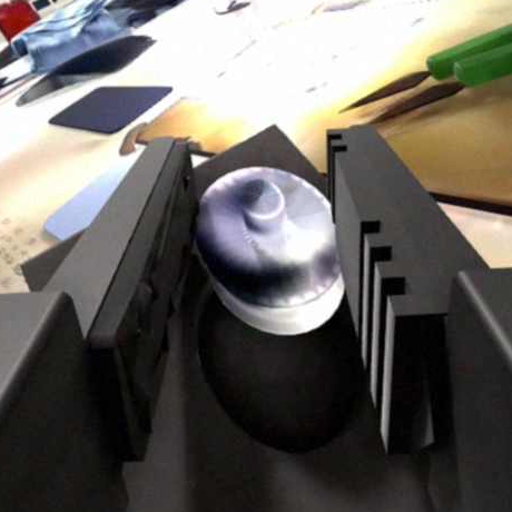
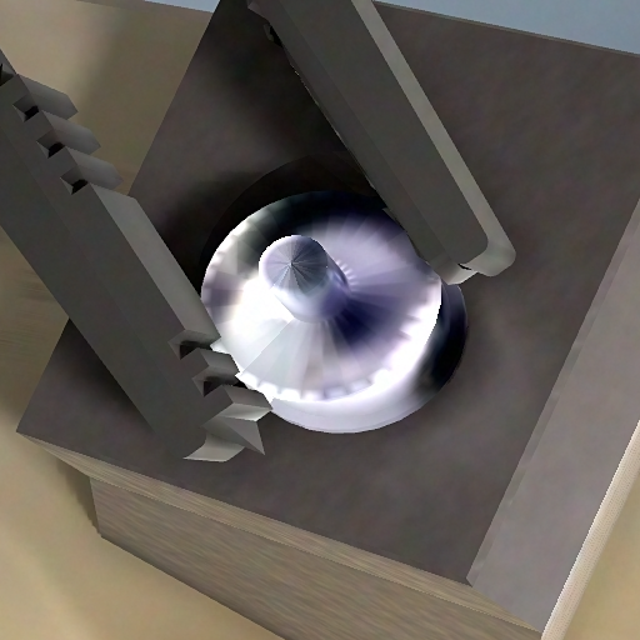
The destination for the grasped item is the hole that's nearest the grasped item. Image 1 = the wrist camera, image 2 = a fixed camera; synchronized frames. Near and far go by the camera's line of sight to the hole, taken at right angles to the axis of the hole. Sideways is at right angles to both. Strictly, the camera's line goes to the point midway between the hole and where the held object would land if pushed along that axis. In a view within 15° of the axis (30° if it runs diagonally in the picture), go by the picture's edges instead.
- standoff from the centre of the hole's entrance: 0.3 cm
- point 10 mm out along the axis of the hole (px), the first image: (290, 322)
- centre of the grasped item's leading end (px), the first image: (273, 259)
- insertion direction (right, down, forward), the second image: [0.56, 0.35, 0.75]
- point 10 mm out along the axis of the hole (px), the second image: (255, 224)
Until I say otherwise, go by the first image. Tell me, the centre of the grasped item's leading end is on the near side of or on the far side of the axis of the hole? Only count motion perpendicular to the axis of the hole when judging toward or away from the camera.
far side
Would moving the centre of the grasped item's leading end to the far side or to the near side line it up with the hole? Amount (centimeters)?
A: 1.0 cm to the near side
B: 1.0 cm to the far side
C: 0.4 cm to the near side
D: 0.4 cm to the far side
A
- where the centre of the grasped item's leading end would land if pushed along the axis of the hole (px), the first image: (272, 264)
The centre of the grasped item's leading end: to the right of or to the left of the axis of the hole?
left
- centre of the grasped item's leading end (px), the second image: (348, 329)
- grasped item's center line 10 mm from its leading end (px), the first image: (270, 227)
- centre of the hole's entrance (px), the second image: (314, 268)
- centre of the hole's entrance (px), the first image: (282, 338)
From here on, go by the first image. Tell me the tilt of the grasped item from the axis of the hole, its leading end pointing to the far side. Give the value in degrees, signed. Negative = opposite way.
-4
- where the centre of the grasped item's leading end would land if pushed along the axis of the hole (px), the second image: (363, 340)
